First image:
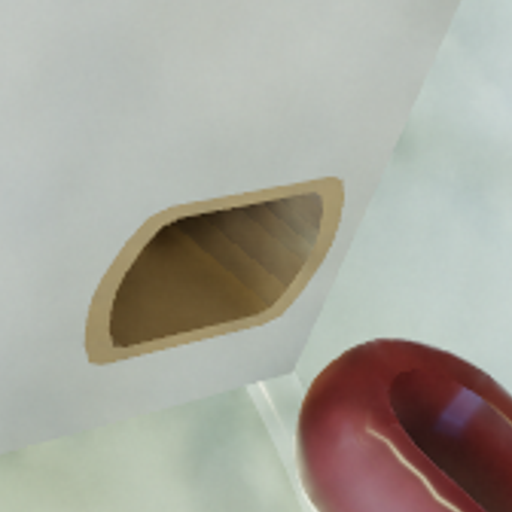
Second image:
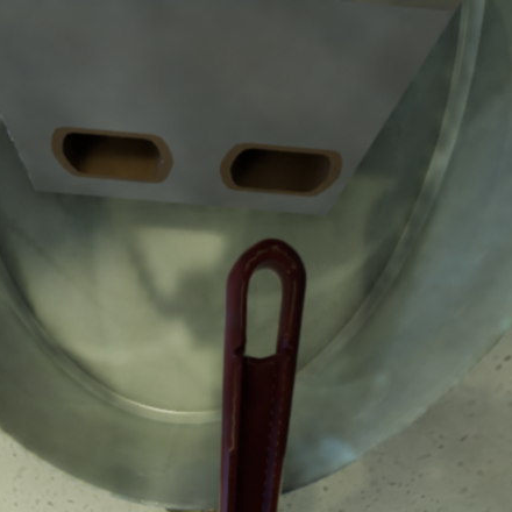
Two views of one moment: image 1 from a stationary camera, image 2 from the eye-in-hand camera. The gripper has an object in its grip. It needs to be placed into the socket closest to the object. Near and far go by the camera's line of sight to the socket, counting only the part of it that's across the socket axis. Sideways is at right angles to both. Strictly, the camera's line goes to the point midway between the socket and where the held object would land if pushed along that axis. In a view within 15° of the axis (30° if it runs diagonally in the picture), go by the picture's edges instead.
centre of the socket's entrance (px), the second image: (279, 171)
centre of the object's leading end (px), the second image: (269, 239)
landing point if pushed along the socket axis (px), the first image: (215, 270)
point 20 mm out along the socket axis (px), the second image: (265, 277)
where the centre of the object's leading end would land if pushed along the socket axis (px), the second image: (277, 172)
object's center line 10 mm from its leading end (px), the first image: (425, 463)
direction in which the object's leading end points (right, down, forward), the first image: [-0.68, -0.60, 0.42]
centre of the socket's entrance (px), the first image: (219, 268)
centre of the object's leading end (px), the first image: (329, 367)
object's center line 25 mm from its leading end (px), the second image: (259, 361)

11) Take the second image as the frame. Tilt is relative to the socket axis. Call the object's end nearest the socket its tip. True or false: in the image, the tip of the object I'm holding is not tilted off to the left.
False

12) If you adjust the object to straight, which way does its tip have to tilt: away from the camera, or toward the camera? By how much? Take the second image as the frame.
Away from the camera, 9 degrees

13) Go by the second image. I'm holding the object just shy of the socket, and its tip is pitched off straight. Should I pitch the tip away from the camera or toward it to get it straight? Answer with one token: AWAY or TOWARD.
AWAY

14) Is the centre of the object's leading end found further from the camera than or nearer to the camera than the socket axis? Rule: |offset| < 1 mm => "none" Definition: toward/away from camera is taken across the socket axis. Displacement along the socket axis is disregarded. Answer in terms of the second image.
none

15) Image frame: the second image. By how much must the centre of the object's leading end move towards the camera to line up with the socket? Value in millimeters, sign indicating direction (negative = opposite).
0.0
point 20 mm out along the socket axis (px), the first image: (406, 428)
